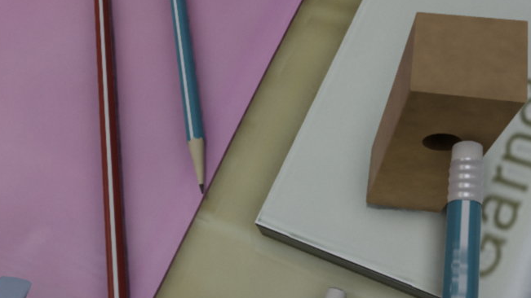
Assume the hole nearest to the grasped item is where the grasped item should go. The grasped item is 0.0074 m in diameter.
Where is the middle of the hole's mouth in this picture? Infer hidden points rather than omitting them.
(442, 142)
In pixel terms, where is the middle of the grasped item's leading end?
(467, 145)
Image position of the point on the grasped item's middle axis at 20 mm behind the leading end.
(463, 225)
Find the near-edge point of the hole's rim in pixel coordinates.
(442, 133)
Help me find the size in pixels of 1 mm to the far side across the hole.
1.9
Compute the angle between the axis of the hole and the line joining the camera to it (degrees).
63°
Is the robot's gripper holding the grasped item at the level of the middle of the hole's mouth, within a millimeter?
Yes
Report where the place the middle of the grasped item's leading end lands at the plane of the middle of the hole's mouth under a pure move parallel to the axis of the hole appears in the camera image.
(467, 143)
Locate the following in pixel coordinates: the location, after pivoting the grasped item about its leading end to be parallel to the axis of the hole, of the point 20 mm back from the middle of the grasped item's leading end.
(463, 225)
